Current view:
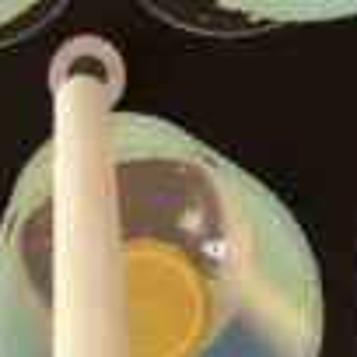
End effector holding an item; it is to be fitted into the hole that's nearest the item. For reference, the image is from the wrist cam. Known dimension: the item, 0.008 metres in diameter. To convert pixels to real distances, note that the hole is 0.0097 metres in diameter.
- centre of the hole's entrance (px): (87, 76)
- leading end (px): (82, 102)
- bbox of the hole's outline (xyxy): [65, 54, 108, 98]
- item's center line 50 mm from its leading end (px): (87, 216)
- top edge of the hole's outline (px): (87, 54)
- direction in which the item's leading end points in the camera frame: [0.04, -0.51, 0.86]
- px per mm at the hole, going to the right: 4.5

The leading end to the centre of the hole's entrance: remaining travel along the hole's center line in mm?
Hard to tell when looking along the axis: probably 136 to 180 mm. A look from the side would help.
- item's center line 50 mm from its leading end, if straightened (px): (81, 119)
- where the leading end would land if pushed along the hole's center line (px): (83, 74)

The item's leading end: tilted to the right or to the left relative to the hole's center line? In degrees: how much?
left, 1 degree

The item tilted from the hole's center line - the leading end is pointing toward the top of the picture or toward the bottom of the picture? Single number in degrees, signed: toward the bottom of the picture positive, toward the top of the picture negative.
-14
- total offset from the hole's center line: 1 mm
